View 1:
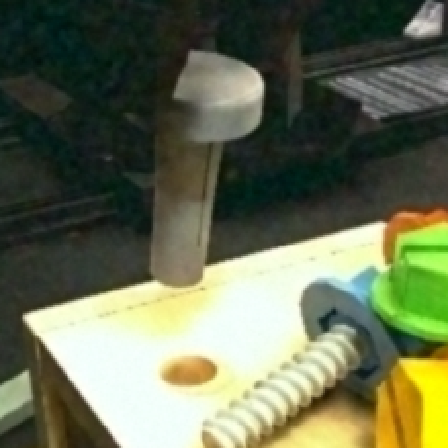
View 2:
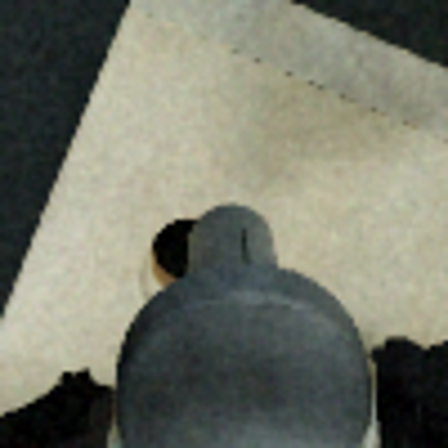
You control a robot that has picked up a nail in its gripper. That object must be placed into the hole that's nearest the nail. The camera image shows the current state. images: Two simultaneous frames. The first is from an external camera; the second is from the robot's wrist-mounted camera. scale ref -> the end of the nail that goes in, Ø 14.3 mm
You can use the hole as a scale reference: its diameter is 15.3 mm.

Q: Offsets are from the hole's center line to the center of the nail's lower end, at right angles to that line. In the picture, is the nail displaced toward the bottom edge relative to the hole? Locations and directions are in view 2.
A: No
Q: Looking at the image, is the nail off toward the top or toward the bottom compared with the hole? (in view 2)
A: It's off toward the top of the image.
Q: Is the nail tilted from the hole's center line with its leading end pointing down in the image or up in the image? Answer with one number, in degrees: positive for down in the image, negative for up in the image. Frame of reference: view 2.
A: -9
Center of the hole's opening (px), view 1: [188, 370]
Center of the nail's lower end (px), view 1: [176, 273]
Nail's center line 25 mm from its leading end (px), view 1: [184, 188]
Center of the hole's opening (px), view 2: [190, 258]
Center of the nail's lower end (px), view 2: [230, 242]
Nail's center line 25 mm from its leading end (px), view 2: [236, 308]
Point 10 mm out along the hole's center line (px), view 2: [189, 272]
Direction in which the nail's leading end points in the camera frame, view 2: [0.02, -0.31, 0.95]
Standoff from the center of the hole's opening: 23 mm
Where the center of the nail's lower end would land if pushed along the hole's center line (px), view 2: [227, 213]
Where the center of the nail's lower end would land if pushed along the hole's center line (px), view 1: [181, 349]
